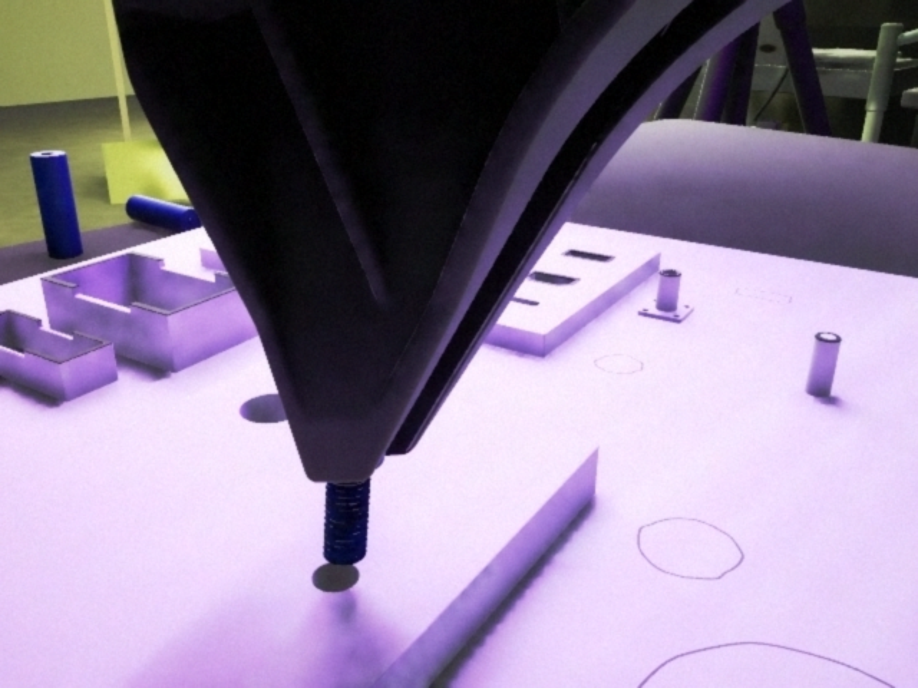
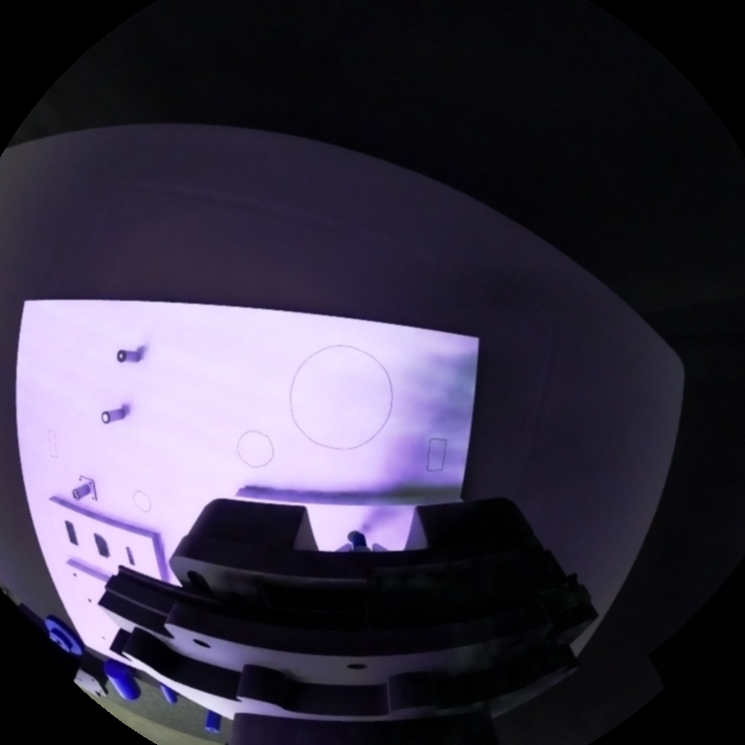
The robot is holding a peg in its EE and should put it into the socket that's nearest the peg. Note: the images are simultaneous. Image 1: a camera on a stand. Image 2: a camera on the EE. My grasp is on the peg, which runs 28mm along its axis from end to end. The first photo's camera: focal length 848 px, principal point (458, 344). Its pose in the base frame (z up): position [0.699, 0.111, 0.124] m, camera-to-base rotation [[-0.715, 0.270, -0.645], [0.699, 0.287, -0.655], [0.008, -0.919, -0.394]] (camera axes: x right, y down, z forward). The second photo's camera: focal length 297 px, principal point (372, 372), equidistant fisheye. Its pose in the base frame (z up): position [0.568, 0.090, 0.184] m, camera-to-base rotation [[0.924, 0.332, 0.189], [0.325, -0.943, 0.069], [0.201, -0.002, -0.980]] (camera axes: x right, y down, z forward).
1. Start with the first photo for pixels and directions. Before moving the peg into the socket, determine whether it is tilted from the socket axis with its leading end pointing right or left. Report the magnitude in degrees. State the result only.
left, 5 degrees
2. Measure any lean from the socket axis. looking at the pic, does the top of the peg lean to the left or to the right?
right
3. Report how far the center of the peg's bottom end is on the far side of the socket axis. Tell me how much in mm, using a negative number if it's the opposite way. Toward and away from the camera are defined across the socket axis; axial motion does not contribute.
-2.9
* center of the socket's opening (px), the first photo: (335, 576)
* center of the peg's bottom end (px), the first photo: (344, 554)
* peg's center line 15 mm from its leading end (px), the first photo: (348, 483)
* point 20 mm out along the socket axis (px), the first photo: (330, 486)
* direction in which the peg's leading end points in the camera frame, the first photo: [-0.09, 0.93, 0.34]
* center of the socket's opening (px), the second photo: (354, 536)
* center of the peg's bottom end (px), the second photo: (358, 537)
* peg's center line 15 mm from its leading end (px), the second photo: (360, 550)
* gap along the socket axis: 7.0 mm
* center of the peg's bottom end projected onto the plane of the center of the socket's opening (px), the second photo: (356, 532)
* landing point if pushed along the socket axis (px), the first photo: (346, 585)
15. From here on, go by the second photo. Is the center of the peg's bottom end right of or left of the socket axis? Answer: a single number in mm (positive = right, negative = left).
+2.0
